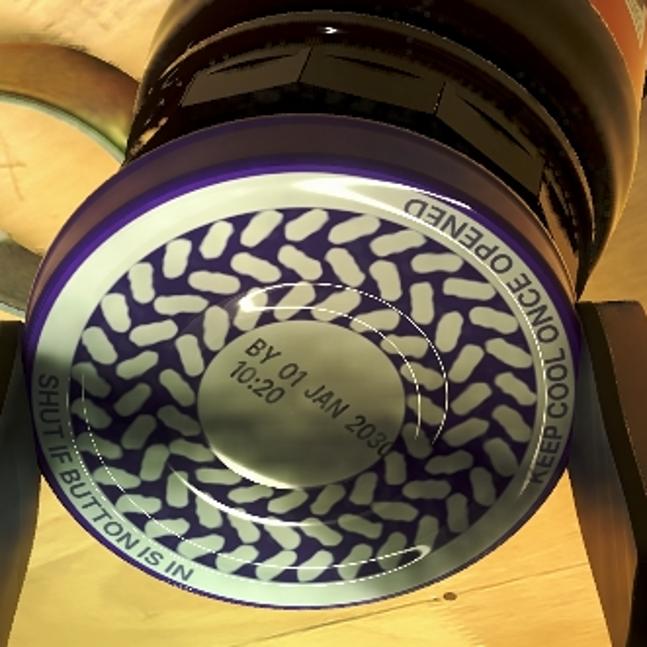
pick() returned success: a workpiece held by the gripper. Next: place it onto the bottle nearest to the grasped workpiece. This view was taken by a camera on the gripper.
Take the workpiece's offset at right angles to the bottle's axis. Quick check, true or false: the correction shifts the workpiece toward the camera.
True
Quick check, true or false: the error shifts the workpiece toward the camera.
False
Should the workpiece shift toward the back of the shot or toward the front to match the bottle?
Toward the front
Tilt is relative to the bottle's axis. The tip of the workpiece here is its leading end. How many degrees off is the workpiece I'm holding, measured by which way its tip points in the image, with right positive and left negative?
-11.7°
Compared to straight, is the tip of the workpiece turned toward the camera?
No
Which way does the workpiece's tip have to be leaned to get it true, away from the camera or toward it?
Toward
